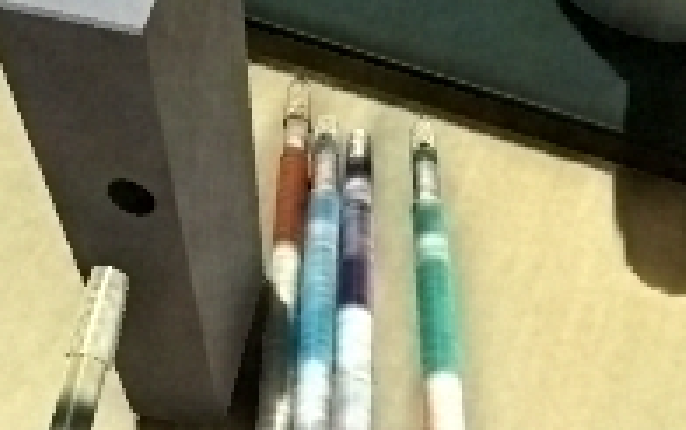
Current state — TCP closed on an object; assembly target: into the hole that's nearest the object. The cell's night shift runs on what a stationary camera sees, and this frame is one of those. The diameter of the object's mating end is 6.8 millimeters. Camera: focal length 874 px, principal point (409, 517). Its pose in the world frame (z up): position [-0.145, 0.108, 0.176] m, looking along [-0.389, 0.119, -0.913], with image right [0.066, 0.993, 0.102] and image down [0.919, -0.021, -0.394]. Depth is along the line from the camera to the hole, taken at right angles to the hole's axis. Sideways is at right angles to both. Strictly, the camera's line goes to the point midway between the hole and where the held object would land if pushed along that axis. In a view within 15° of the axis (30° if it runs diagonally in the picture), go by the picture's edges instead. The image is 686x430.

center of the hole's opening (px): (131, 197)
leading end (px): (112, 271)
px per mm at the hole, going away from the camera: 4.2
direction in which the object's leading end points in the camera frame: [0.17, -0.97, 0.19]
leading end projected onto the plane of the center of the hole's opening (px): (125, 235)
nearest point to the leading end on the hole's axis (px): (117, 234)
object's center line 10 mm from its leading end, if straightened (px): (93, 322)
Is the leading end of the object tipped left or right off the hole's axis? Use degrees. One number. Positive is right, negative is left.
-4.8
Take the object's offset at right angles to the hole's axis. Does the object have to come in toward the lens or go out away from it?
in
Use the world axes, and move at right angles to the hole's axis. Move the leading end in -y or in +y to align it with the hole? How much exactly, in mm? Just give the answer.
3 mm +y
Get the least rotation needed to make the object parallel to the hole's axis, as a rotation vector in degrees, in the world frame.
[-3, -13, 0]
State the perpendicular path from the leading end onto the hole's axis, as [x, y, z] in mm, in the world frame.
[0.6, 2.7, 9.1]
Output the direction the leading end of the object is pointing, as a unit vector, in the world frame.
[-0.95, 0.21, 0.22]
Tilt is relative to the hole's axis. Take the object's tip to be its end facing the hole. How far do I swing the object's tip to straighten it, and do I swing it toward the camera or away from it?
12.1°, away from the camera
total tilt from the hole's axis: 13.0°
